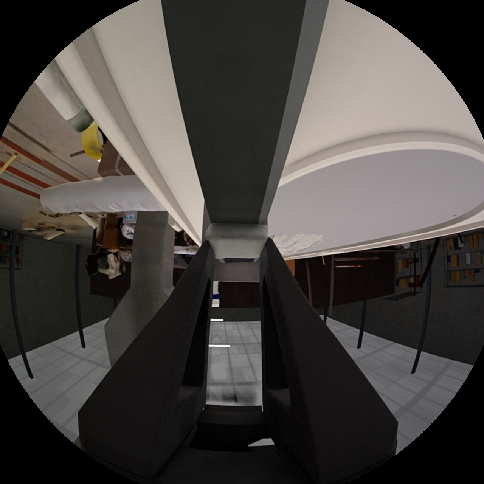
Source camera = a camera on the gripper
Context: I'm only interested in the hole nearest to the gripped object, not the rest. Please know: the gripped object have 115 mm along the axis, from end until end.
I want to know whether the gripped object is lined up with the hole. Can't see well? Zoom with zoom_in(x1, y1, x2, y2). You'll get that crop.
zoom_in(120, 70, 360, 310)
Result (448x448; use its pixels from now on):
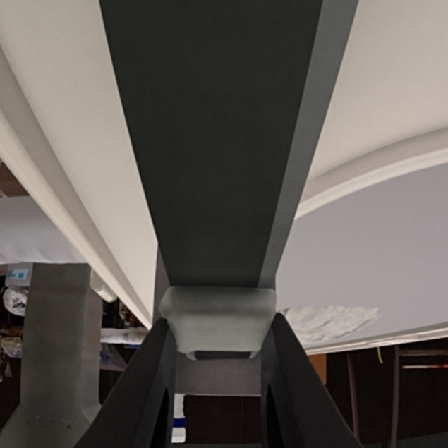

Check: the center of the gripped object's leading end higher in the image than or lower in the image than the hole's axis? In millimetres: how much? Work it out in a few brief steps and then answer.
Leading end at [220, 342], hole at [221, 347]
Gap along the axis ≈ 23.7 mm
Pushed straight in, it lands at [221, 348]
Its miss has a component of 0.9 px toward the bottom of the picture
Scale that way ≈ 3.04 px/mm
Offset = 0.9 / 3.04 = 0.3 mm
Answer: Lower, 0.3 mm

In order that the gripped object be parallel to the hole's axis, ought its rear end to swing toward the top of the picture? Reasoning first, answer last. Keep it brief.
Leading end at [220, 342]
50 mm back along its center line: [222, 227]
If it were straight, that would be at [211, 308]
The difference has a component of 84.4 px toward the top of the picture
At about 8.23 px/mm, that's 84.4 / 8.23 = 10.3 mm
Its rear end leans asin(10.3 / 50) = 12° that way, so its leading end points toward the bottom of the picture
Answer: No

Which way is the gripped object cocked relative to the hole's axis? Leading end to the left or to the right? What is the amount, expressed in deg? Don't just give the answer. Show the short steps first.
Leading end at [220, 342]
50 mm back along its center line: [222, 227]
If it were straight, that would be at [211, 308]
The difference has a component of 10.7 px to the right
At about 8.66 px/mm, that's 10.7 / 8.66 = 1.2 mm
Its rear end leans asin(1.2 / 50) = 1° that way, so its leading end points to the left
Answer: Left, 1°

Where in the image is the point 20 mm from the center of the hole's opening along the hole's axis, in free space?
[220, 342]

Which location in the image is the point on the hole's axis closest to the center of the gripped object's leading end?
[220, 341]

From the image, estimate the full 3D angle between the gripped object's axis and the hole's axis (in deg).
12°
